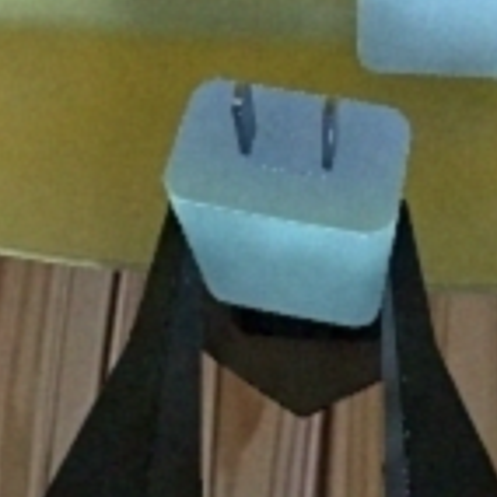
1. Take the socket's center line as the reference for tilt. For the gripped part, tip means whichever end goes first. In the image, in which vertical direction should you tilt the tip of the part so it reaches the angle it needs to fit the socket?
Up
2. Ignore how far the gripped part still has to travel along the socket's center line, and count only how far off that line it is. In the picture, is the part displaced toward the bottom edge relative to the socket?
Yes
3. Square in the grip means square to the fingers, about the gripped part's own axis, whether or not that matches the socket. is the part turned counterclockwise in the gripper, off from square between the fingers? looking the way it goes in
no
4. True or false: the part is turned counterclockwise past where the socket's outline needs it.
False
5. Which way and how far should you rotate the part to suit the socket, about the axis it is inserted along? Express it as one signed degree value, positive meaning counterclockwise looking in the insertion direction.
+7°
